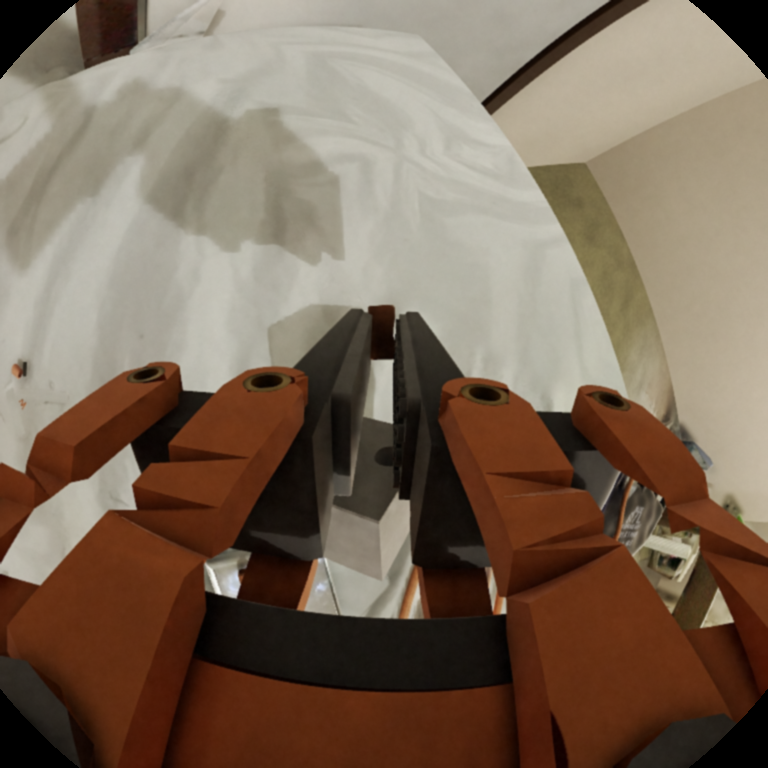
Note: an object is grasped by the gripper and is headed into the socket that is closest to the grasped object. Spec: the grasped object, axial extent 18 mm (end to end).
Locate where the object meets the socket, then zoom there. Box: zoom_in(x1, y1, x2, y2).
zoom_in(270, 300, 490, 520)
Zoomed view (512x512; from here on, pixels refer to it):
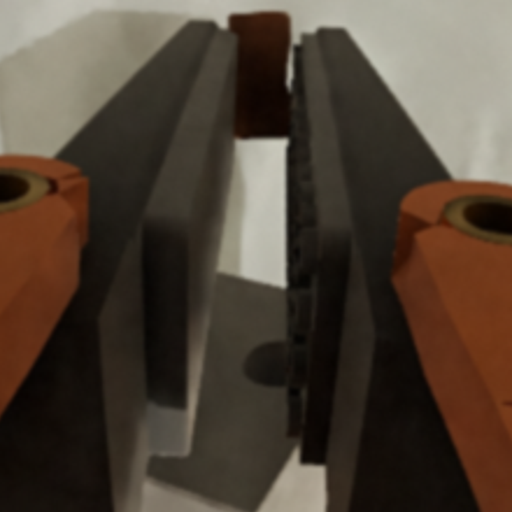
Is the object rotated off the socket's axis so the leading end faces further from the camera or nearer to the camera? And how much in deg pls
15 degrees nearer
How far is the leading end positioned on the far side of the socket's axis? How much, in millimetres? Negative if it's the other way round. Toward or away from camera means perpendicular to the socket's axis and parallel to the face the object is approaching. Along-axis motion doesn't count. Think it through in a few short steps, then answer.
Leading end at (263, 139), socket at (281, 363)
Gap along the axis ≈ 32.3 mm
Pushed straight in, it lands at (268, 326)
Its miss has a component of 36.6 px further from the camera
Scale that way ≈ 4.03 px/mm
Offset = 36.6 / 4.03 = 9.1 mm
Final answer: 9.1
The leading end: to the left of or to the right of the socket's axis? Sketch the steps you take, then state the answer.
Leading end at (263, 139), socket at (281, 363)
Gap along the axis ≈ 32.3 mm
Pushed straight in, it lands at (268, 326)
Its miss has a component of 11.9 px to the left
Scale that way ≈ 6.5 px/mm
Offset = 11.9 / 6.5 = 1.8 mm
Final answer: left
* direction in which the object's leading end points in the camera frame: [0.03, 0.98, 0.21]
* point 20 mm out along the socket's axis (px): (279, 249)
